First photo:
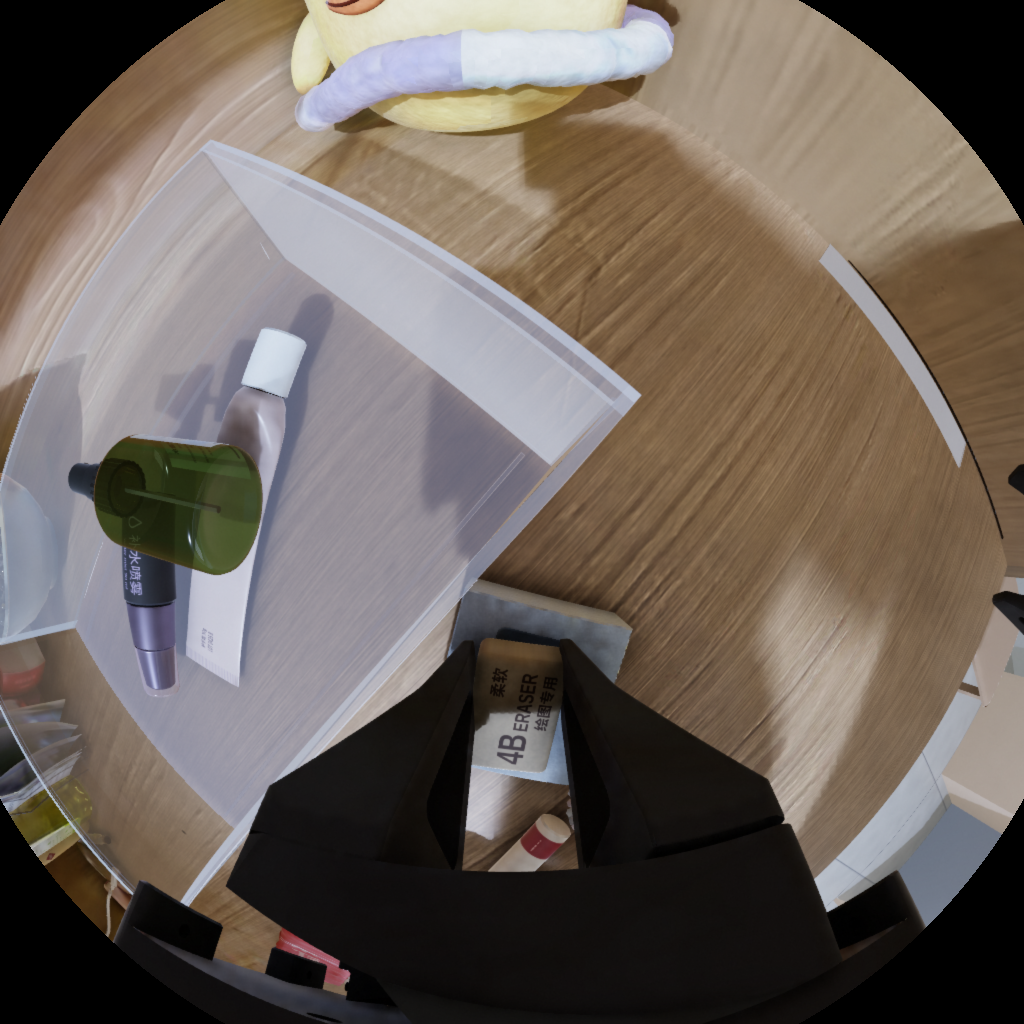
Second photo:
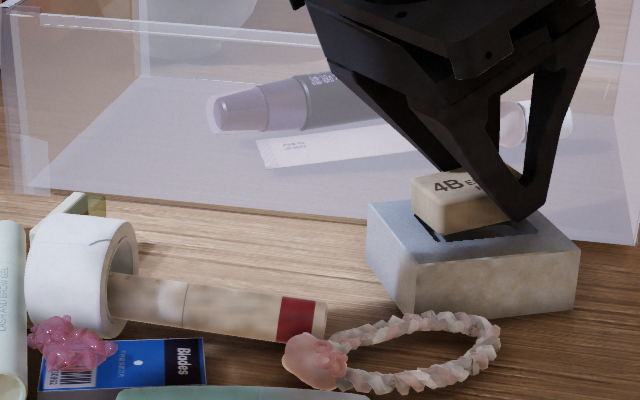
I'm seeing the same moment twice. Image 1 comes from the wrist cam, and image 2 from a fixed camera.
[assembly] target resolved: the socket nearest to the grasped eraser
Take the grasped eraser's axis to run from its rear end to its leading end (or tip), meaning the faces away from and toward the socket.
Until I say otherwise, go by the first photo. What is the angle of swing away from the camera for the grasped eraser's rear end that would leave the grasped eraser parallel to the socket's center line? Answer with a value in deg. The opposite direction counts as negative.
-4.3
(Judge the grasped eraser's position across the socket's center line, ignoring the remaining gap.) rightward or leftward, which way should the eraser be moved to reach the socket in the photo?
rightward
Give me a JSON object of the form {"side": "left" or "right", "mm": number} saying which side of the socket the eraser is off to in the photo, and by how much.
{"side": "left", "mm": 2.8}
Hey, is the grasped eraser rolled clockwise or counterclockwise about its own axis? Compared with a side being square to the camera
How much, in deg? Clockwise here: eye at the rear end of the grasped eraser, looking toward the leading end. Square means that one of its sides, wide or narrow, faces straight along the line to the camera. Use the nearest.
clockwise, 8.0°
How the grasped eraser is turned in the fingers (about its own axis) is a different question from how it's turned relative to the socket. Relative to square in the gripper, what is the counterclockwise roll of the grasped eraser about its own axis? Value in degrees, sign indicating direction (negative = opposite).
-9.7
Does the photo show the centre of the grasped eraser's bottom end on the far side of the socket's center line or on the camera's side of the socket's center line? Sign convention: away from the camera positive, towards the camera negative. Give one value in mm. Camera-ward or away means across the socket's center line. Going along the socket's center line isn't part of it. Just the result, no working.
0.0
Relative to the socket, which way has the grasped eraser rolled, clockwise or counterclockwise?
counterclockwise
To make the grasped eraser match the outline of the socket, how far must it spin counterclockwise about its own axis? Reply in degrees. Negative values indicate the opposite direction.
-6.5
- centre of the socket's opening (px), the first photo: [523, 693]
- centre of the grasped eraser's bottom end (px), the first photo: [514, 697]
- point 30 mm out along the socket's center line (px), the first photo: [526, 741]
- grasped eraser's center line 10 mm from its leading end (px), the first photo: [513, 713]
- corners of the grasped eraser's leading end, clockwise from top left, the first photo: [482, 635], [565, 646], [542, 750], [467, 740]
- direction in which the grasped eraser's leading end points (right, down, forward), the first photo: [0.01, -0.05, 1.00]
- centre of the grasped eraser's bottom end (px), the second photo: [471, 213]
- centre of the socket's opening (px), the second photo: [475, 223]
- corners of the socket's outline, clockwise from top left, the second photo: [411, 213], [511, 204], [541, 233], [437, 243]
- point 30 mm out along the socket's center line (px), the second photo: [482, 146]
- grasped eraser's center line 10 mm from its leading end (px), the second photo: [471, 188]
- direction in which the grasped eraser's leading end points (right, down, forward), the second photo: [0.04, 0.90, 0.42]
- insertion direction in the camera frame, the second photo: [-0.03, 0.92, 0.40]
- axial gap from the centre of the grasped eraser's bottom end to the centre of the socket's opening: 2.7 mm
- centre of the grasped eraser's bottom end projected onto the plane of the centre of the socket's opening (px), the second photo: [470, 220]
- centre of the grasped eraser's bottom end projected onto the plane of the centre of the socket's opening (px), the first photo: [514, 694]
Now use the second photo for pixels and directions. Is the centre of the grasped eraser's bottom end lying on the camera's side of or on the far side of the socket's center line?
far side
